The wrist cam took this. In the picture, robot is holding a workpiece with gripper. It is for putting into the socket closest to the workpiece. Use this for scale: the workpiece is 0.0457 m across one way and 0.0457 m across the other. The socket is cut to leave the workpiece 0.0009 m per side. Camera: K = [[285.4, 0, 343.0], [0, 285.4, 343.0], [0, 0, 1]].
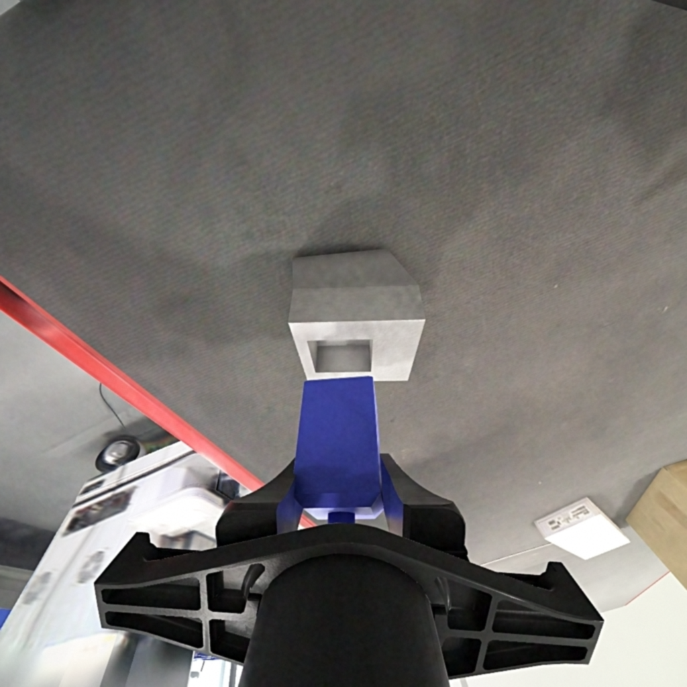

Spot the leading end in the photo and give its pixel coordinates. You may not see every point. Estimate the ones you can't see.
(343, 393)
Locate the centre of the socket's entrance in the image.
(341, 357)
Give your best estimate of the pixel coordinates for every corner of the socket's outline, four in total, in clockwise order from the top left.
(306, 340), (373, 339), (371, 371), (315, 372)
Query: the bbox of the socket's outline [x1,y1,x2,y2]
[306, 339, 373, 372]
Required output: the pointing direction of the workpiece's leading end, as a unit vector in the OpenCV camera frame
[0.01, -0.77, 0.64]
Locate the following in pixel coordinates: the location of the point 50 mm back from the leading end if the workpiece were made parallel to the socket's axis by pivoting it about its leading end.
(342, 468)
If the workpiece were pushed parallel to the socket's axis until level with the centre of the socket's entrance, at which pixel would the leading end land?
(343, 356)
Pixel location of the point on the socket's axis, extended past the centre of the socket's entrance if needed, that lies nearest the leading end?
(341, 394)
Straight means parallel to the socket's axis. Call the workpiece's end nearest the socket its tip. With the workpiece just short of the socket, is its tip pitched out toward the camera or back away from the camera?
Back away from the camera
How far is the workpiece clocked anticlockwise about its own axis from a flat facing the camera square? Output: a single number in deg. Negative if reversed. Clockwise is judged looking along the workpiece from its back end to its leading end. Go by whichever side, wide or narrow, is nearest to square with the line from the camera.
9
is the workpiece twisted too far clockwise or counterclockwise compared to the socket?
counterclockwise
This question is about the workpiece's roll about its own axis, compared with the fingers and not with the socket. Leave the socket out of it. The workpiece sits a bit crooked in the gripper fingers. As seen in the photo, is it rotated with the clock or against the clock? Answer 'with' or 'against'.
against
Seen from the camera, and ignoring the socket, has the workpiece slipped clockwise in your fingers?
No
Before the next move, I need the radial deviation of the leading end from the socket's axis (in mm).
2.1 mm
